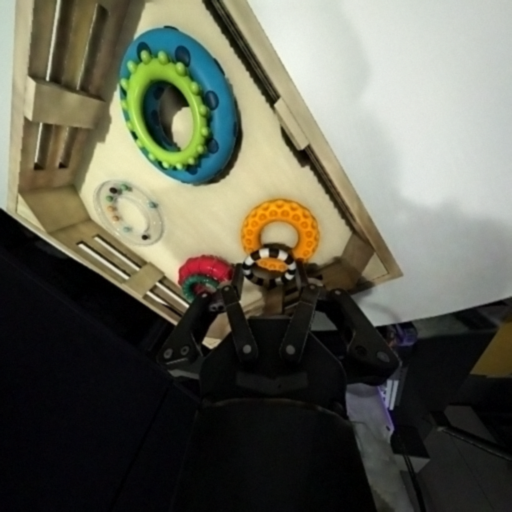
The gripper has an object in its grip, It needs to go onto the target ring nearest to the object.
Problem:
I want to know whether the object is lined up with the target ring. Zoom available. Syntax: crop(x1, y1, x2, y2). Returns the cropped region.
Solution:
crop(200, 180, 350, 330)
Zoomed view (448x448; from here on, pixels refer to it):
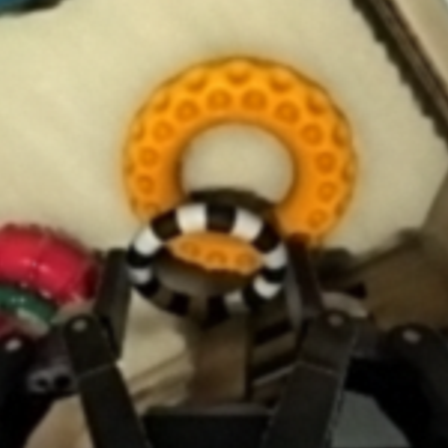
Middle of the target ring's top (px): (233, 189)
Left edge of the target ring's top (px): (129, 177)
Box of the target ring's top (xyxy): [131, 85, 343, 273]
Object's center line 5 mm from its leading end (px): (205, 267)
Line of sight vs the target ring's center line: 28.2 deg
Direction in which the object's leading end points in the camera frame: [0.04, -0.70, 0.72]
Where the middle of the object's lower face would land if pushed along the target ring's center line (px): (207, 245)
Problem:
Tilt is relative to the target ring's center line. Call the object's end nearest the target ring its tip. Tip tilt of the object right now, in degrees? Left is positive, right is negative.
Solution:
+7.2°
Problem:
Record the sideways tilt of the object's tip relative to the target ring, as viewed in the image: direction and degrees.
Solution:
Left, 7.2°
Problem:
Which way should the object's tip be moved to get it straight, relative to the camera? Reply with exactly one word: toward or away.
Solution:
away
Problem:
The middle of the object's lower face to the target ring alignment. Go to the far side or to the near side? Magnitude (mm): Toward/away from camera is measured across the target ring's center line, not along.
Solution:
Near side, 26.3 mm
